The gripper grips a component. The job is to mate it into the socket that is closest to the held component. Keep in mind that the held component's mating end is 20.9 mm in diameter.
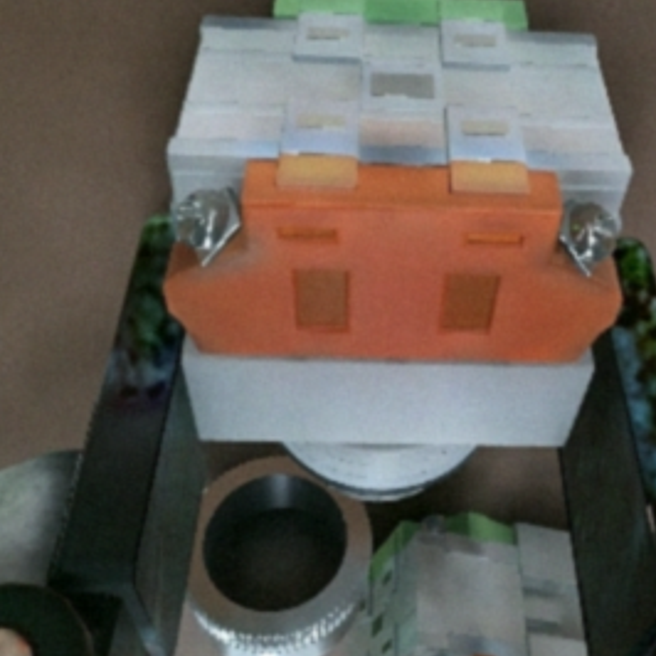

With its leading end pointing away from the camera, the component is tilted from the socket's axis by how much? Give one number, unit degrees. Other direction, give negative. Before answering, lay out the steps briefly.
If it were straight, the component would be seen about 33° from end-on
It's seen about 30° from end-on
Its back end leans 33 - 30 = 3° towards the camera, so its leading end points away from the camera
Answer: +3
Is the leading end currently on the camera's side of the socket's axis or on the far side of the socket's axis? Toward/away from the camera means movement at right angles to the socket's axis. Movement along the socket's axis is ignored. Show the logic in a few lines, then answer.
Leading end at [377, 425], socket at [275, 538]
Gap along the axis ≈ 27.9 mm
Pushed straight in, it lands at [371, 529]
Its miss has a component of 4.0 px away from the camera
Scale that way ≈ 6.35 px/mm
Offset = 4.0 / 6.35 = 0.6 mm
Answer: far side
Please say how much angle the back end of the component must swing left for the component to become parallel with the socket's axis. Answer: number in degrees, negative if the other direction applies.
0
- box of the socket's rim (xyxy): [201, 475, 347, 610]
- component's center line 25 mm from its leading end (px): [386, 307]
